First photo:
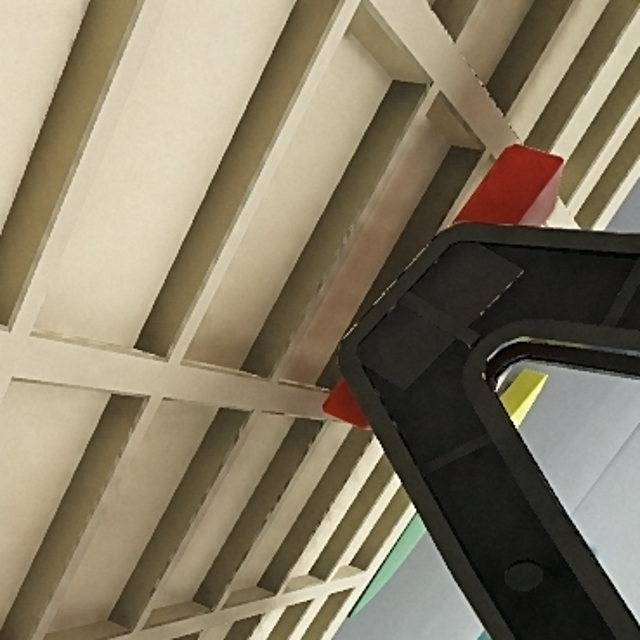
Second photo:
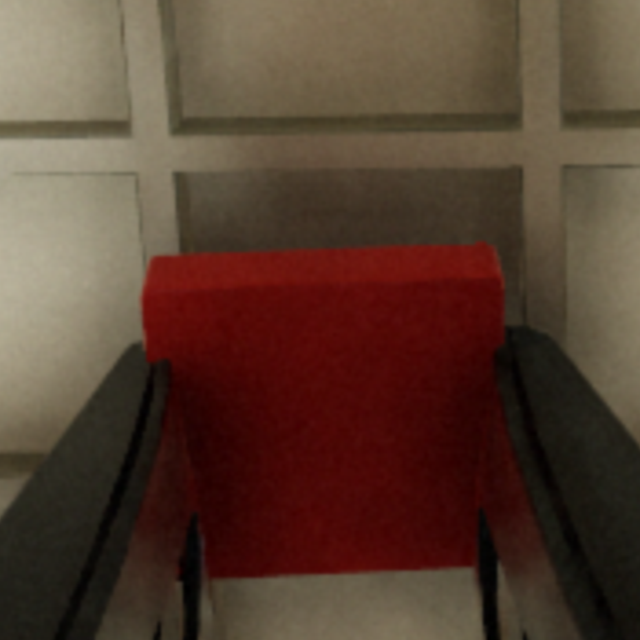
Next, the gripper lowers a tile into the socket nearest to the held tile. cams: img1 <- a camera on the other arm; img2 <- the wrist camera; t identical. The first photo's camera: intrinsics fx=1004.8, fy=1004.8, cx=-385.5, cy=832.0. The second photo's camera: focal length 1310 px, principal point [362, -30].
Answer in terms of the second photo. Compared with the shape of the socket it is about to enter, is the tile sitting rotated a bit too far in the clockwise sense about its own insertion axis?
Yes

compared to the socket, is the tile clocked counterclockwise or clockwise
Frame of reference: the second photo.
clockwise

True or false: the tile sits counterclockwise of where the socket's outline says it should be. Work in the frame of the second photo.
False.

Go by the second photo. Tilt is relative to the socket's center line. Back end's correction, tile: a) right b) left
b

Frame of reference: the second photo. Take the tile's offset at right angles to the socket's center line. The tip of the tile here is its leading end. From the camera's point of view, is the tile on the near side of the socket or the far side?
The far side.

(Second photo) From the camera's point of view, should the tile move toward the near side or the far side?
Toward the near side.

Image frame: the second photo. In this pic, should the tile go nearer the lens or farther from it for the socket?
Nearer

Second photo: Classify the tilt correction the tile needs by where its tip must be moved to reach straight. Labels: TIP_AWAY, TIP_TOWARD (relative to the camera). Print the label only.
TIP_AWAY

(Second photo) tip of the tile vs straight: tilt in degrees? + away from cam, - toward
-4°

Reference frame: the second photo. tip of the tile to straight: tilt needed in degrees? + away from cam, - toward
+4°

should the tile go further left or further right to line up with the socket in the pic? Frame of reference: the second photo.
further right

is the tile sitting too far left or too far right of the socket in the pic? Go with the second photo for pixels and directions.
too far left
